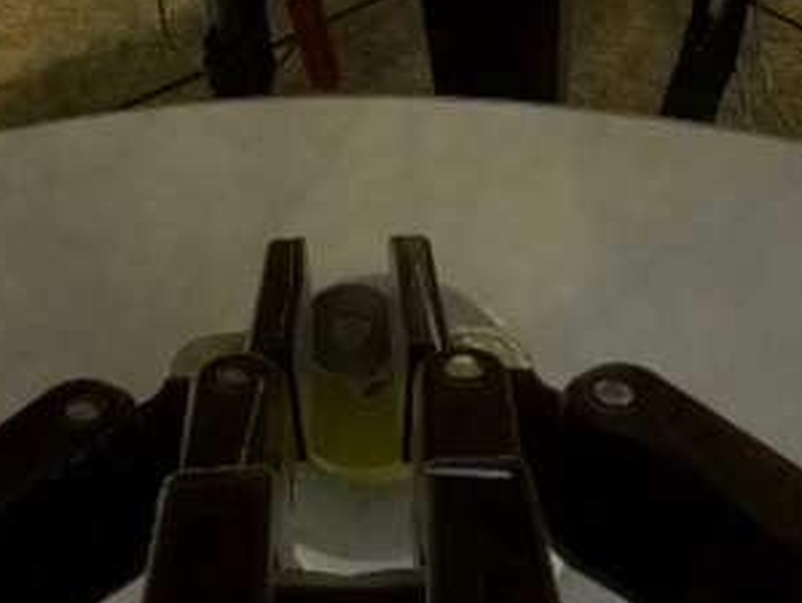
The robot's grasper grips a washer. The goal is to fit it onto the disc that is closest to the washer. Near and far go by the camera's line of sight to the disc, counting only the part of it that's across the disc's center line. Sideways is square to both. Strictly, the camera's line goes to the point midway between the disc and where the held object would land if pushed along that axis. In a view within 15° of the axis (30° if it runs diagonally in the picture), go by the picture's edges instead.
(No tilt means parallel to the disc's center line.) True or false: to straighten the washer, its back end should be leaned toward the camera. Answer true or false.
false
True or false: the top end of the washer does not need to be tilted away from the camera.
False
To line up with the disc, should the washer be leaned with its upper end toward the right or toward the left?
Its upper end should be leaned toward the left.
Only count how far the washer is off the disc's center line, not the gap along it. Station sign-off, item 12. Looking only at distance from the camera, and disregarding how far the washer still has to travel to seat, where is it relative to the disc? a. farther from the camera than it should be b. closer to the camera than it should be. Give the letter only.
a
